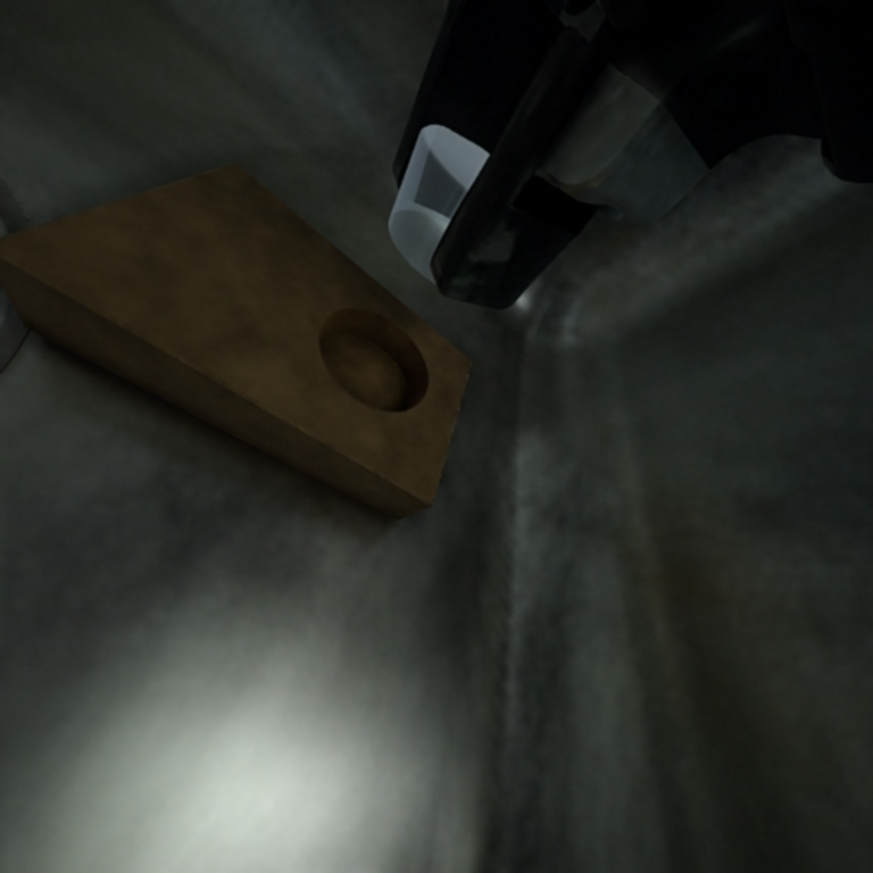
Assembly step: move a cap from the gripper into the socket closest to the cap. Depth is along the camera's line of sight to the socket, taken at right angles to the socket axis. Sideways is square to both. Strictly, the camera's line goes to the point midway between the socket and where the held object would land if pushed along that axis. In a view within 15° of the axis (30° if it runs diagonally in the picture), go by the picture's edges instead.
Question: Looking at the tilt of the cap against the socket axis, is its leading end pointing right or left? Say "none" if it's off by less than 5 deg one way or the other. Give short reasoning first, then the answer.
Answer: Leading end at (444, 252)
10 mm back along its center line: (466, 212)
If it were straight, that would be at (471, 216)
The difference has a component of 6.7 px left
At about 4.78 px/mm, that's 6.7 / 4.78 = 1.4 mm
Its top leans asin(1.4 / 10) = 8° that way, so its leading end points right
Answer: Right

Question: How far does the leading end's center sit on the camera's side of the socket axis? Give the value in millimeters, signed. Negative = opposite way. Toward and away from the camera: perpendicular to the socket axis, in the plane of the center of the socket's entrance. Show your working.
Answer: Leading end at (444, 252), socket at (379, 358)
Gap along the axis ≈ 21.9 mm
Pushed straight in, it lands at (400, 312)
Its miss has a component of 48.5 px farther from the camera
Scale that way ≈ 2.26 px/mm
Offset = 48.5 / 2.26 = 21.5 mm
Answer: -21.5

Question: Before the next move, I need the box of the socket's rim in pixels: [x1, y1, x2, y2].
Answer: [318, 308, 428, 411]

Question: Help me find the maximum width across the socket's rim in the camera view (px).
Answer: 126 px

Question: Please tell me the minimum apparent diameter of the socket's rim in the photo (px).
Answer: 83 px

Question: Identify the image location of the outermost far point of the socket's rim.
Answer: (401, 329)

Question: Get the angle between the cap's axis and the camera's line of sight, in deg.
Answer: 65 deg

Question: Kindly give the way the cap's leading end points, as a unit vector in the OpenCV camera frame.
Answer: [-0.47, 0.44, 0.76]
